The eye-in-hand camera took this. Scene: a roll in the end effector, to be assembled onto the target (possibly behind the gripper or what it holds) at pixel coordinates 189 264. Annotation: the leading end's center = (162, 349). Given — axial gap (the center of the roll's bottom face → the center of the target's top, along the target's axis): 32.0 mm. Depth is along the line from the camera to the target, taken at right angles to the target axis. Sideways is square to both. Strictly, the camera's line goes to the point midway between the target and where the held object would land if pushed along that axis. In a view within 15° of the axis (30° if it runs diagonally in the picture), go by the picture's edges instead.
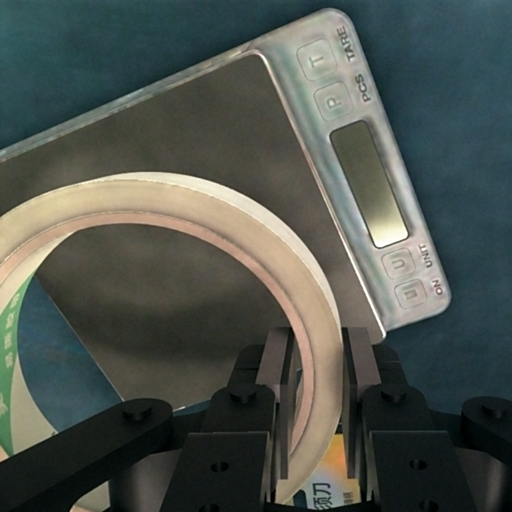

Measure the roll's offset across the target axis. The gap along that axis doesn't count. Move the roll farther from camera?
No
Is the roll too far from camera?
Yes
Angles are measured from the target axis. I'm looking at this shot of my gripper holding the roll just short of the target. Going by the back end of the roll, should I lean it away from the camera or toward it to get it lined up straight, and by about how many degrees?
Away from the camera, 12°
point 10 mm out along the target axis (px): (181, 278)
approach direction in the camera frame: [0.00, -0.43, 0.90]
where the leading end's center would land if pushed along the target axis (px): (192, 293)
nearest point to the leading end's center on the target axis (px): (159, 316)
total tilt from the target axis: 13°
